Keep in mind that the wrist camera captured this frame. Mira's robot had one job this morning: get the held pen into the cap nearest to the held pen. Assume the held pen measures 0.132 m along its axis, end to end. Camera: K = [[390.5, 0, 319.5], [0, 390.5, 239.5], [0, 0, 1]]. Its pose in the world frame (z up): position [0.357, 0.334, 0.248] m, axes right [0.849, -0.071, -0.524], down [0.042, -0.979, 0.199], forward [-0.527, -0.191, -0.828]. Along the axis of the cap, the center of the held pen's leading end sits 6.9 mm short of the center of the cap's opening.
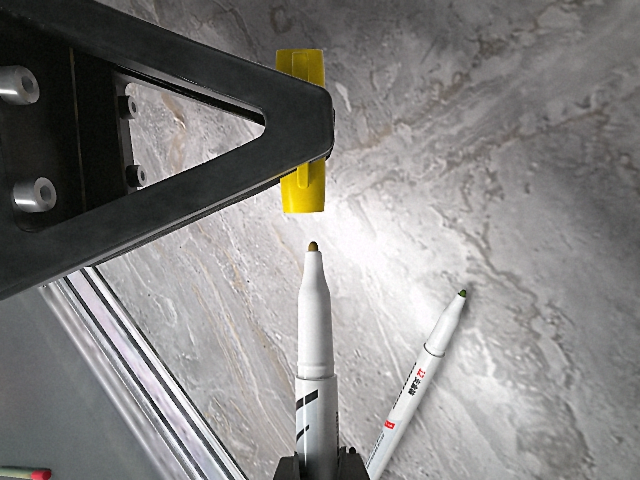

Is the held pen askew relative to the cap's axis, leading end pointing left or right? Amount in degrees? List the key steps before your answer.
Leading end at (313, 241)
50 mm back along its center line: (318, 454)
If it were straight, that would be at (317, 425)
The difference has a component of 0.8 px left
At about 4.0 px/mm, that's 0.8 / 4.0 = 0.2 mm
Its back end leans asin(0.2 / 50) = 0° that way
Final answer: 0°
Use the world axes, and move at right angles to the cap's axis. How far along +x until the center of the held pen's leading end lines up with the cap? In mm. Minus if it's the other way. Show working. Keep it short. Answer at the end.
Move right ≈ -2.2 mm, along [0.83, -0.05, -0.55]
Move farther from the camera ≈ 6.8 mm, along [-0.55, -0.05, -0.83]
x: -2.2 × 0.83 + 6.8 × -0.55 = -5.6 mm
Final answer: -5.6
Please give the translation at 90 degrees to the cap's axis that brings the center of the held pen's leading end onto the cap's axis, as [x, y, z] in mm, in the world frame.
[-5.6, -0.2, -4.4]
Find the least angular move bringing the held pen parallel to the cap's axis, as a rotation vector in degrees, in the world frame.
[13, -1, -9]
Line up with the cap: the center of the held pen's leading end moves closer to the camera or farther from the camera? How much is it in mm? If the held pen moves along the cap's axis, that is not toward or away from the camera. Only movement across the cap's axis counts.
Hard to tell from this view: somewhere between 6.0 mm closer and 10.0 mm farther. A closer look or another angle would help.
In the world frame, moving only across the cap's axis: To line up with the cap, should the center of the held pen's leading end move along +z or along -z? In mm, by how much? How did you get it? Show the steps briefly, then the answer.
Move right ≈ -2.2 mm, along [0.83, -0.05, -0.55]
Move farther from the camera ≈ 6.8 mm, along [-0.55, -0.05, -0.83]
z: -2.2 × -0.55 + 6.8 × -0.83 = -4.4 mm
Final answer: 4.4 mm -z
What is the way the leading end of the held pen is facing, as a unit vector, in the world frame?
[-0.13, 0.95, -0.30]
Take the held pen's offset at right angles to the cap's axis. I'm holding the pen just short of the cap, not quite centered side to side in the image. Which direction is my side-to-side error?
Rightward.
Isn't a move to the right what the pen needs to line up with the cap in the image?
No
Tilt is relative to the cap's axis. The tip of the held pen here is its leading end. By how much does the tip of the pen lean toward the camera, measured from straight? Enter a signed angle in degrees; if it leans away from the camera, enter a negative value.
-16°
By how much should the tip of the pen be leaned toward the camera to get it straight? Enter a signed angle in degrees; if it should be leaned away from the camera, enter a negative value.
16°
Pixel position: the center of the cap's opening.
(303, 211)
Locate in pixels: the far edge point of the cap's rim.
(303, 210)
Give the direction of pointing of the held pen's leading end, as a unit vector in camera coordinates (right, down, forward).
[-0.03, -0.99, 0.14]
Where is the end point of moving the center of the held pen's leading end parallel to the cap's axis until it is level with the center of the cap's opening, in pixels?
(312, 213)
